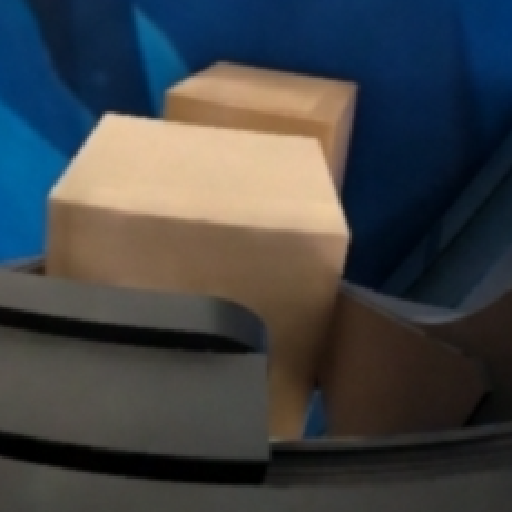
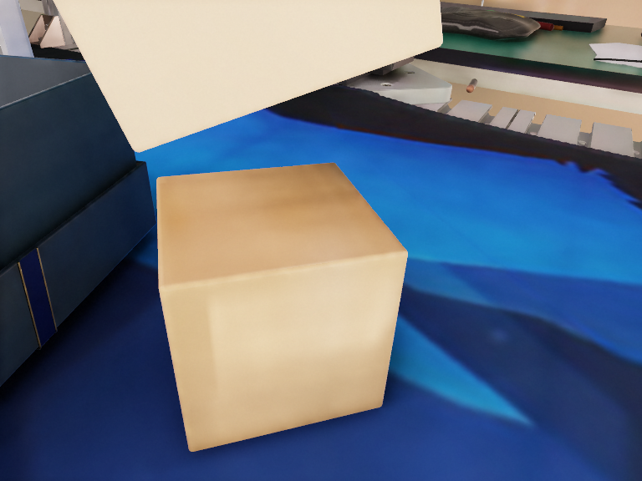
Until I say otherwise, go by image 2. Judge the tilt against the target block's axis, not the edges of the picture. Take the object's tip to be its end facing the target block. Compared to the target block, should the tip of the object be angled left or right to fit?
Left.

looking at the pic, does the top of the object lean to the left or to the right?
left

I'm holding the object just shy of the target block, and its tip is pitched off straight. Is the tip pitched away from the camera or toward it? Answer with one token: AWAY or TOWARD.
AWAY

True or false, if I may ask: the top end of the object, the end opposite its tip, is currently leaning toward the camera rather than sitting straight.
True

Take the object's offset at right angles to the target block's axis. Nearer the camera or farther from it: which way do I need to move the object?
Farther from it.
